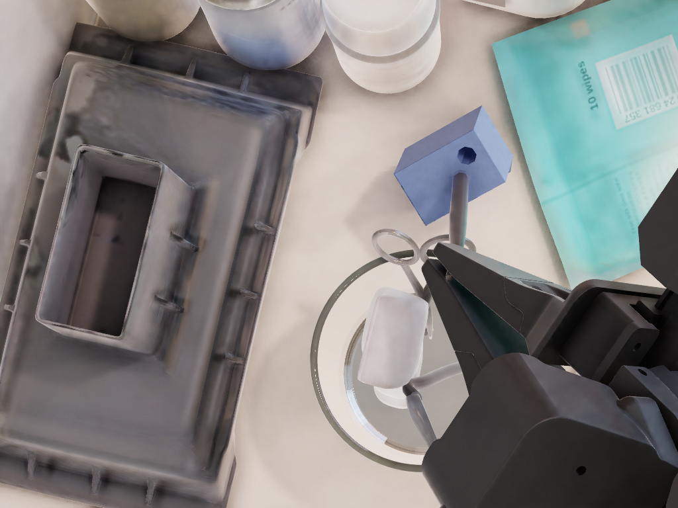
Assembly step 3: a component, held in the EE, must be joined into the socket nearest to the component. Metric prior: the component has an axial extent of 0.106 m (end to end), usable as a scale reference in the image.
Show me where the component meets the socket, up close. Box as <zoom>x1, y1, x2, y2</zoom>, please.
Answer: <zoom>410, 120, 510, 220</zoom>
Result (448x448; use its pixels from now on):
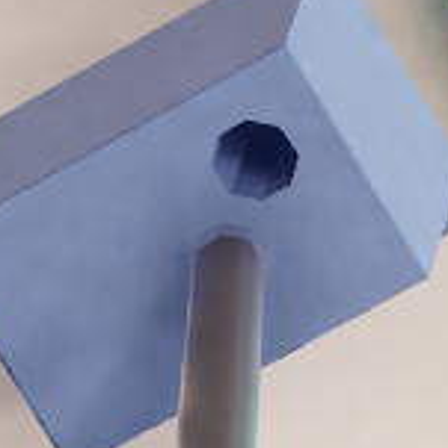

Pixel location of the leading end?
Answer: (227, 253)

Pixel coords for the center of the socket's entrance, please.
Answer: (255, 159)

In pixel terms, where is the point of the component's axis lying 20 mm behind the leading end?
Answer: (220, 330)

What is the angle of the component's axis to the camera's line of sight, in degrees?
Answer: 18

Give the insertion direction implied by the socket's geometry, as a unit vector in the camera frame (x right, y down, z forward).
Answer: [0.14, -0.30, 0.94]

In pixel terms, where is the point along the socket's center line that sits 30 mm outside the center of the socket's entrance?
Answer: (220, 260)

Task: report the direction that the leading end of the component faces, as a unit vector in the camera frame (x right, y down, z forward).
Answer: [0.08, -0.33, 0.94]

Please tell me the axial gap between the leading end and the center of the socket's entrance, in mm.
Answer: 4.2

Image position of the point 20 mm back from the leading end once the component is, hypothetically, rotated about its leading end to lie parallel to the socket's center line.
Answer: (203, 321)

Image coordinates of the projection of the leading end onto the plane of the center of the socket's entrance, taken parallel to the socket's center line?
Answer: (232, 239)

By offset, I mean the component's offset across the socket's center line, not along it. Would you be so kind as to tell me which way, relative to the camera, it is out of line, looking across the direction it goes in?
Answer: Away from the camera

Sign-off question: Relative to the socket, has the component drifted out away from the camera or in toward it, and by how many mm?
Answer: Out away from the camera, 6.9 mm

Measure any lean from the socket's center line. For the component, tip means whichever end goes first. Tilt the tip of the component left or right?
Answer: Right

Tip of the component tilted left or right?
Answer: Left

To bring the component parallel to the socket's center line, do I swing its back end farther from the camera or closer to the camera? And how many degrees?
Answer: 1° closer

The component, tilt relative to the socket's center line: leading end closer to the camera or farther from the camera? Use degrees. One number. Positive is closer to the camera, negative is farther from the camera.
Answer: 1
